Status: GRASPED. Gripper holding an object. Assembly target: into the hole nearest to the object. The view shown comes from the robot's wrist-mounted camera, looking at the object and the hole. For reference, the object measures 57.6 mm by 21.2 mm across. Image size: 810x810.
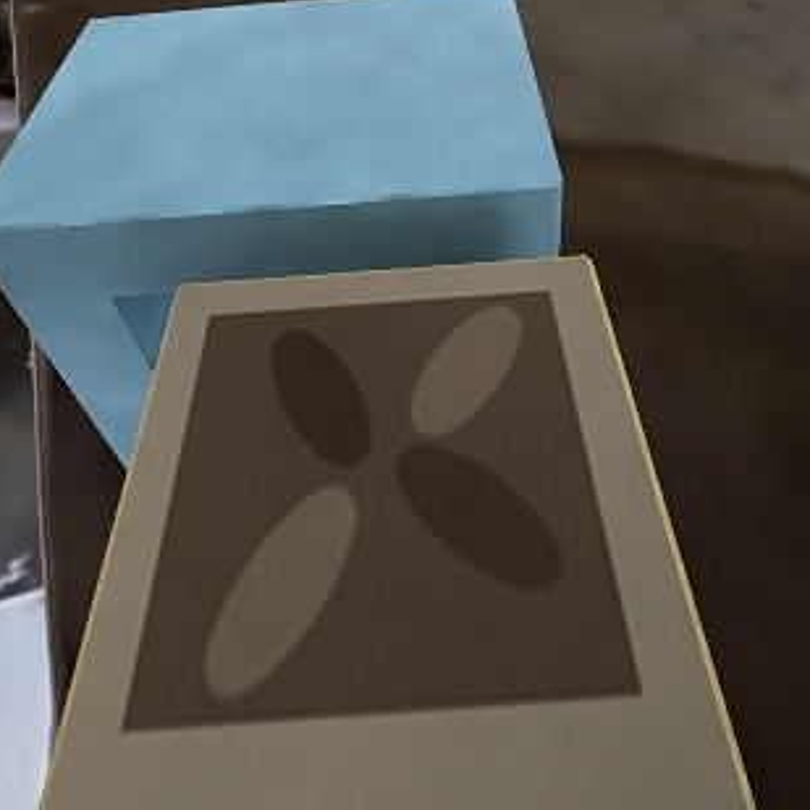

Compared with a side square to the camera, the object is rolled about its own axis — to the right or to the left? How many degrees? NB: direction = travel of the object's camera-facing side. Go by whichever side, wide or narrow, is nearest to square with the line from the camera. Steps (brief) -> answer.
Across its leading end, its midline runs from (193, 325) to (585, 297)
Square to the camera, that would run from (190, 317) to (583, 305)
So it's rolled about 4° to the left
Answer: left, 4°
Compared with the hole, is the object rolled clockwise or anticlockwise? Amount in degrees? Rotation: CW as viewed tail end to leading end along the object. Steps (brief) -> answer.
Across its leading end, its midline runs from (193, 325) to (585, 297)
Matched to the hole, that would run from (194, 328) to (585, 293)
So it's rolled about 2° clockwise
Answer: clockwise, 2°
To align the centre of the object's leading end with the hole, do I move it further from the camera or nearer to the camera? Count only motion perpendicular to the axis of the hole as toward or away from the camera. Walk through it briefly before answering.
Leading end at (389, 311), hole at (297, 324)
Gap along the axis ≈ 13.0 mm
Pushed straight in, it lands at (389, 240)
Its miss has a component of 87.9 px nearer to the camera
Scale that way ≈ 3.66 px/mm
Offset = 87.9 / 3.66 = 24.0 mm
Answer: further
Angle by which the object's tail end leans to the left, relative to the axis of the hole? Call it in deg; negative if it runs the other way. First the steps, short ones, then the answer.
Leading end at (389, 311)
30 mm back along its center line: (393, 546)
If it were straight, that would be at (388, 547)
The difference has a component of 4.4 px to the right
At about 8.92 px/mm, that's 4.4 / 8.92 = 0.5 mm
Its tail end leans asin(0.5 / 30) = 1° that way, so its leading end points to the left
Answer: -1
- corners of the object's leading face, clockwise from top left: (174, 280), (591, 250), (579, 338), (209, 365)
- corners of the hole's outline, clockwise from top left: (110, 297), (463, 269), (469, 350), (152, 373)
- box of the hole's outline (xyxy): [110, 269, 469, 373]
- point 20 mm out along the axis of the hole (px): (284, 439)
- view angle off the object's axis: 56°
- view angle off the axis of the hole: 57°
